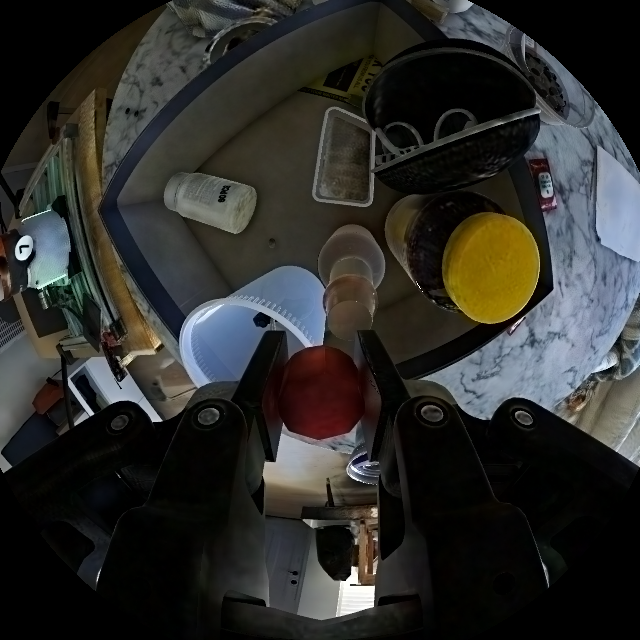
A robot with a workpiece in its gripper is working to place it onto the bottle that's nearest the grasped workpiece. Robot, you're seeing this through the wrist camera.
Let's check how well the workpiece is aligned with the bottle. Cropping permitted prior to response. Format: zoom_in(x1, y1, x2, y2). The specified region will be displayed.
zoom_in(230, 310, 420, 500)
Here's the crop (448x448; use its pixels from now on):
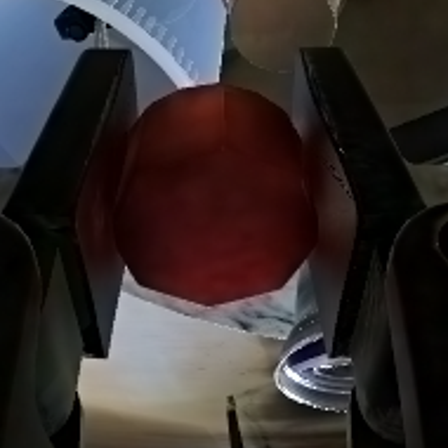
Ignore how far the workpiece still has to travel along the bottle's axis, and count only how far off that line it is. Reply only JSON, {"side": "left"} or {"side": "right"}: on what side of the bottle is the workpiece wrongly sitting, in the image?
{"side": "left"}
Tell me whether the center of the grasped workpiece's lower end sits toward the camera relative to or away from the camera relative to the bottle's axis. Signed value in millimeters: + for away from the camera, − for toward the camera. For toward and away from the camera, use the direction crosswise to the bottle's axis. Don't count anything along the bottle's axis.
+7.2
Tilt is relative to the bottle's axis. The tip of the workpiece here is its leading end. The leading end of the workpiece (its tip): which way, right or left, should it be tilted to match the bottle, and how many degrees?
Right, 8°
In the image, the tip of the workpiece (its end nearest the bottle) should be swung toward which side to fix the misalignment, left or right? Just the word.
right
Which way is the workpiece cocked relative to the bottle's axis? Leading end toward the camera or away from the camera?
away
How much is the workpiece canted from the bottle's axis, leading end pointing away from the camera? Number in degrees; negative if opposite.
+6
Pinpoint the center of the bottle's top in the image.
[282, 27]
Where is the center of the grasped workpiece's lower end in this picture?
[213, 164]
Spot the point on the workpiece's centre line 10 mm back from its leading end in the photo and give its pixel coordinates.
[214, 213]
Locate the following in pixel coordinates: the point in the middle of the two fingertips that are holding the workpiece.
[211, 108]
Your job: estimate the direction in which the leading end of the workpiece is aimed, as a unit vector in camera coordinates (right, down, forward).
[-0.01, -0.37, 0.93]
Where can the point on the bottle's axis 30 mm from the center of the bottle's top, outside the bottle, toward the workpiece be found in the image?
[275, 138]
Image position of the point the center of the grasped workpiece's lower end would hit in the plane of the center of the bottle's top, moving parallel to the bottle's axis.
[234, 57]
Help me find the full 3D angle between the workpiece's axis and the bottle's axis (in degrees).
10°
